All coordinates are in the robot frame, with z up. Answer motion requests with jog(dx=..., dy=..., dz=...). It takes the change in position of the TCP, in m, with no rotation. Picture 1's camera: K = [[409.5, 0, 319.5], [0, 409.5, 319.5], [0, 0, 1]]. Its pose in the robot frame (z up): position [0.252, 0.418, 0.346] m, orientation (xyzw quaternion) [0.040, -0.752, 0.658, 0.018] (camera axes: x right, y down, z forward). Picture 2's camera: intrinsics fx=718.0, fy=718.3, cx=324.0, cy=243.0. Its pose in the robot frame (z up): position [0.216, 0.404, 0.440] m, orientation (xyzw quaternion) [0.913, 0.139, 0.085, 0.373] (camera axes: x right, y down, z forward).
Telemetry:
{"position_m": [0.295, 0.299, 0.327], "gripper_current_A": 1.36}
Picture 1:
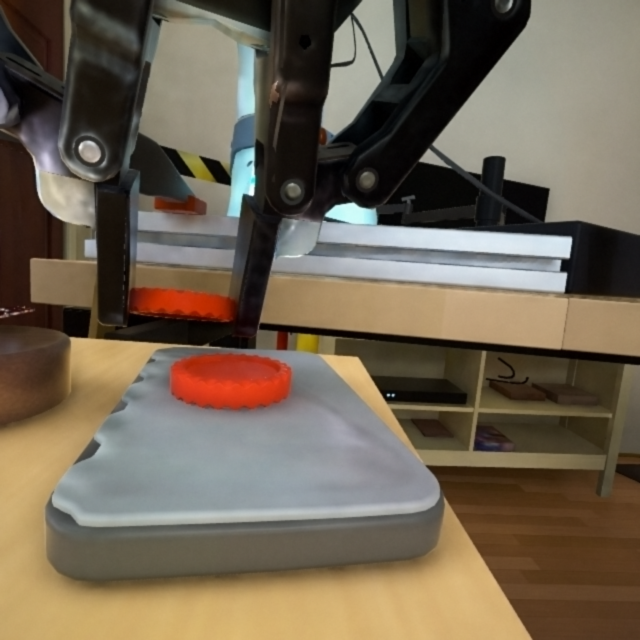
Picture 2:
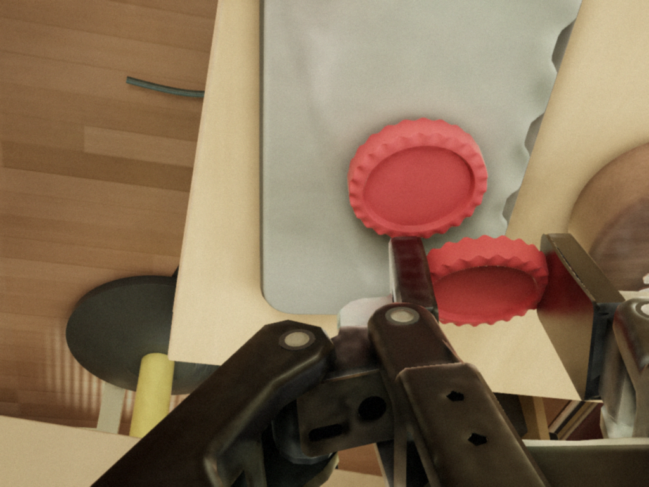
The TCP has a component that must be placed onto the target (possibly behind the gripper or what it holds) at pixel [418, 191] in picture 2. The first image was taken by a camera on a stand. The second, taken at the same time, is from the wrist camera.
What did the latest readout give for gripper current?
1.36 A
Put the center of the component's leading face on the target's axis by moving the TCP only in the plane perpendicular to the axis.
jog(dx=-0.019, dy=0.011, dz=0.000)
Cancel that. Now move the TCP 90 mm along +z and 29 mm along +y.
jog(dx=0.000, dy=0.029, dz=0.090)
